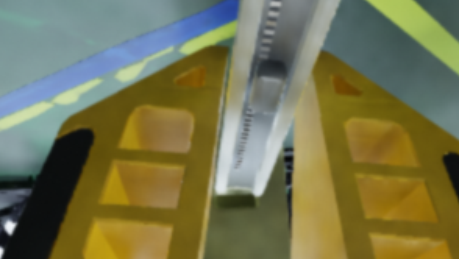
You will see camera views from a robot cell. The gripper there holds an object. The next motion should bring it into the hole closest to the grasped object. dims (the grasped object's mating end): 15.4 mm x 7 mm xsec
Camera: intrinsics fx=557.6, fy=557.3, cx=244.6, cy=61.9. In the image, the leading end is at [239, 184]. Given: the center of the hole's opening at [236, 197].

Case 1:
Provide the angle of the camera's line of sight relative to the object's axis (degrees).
18 deg

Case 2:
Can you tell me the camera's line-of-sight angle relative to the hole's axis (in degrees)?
11 deg

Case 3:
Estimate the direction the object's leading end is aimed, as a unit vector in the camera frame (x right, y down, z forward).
[-0.09, 0.49, 0.87]

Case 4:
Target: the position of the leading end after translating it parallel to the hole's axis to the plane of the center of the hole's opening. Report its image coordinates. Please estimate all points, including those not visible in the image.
[235, 197]

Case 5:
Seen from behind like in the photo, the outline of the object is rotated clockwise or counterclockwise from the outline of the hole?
clockwise

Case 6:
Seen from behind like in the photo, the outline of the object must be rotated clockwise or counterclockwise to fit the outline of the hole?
counterclockwise

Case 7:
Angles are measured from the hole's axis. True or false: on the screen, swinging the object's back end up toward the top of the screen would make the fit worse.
True

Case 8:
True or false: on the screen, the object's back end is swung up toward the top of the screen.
True

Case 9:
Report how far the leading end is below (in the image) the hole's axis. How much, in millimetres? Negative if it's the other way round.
0
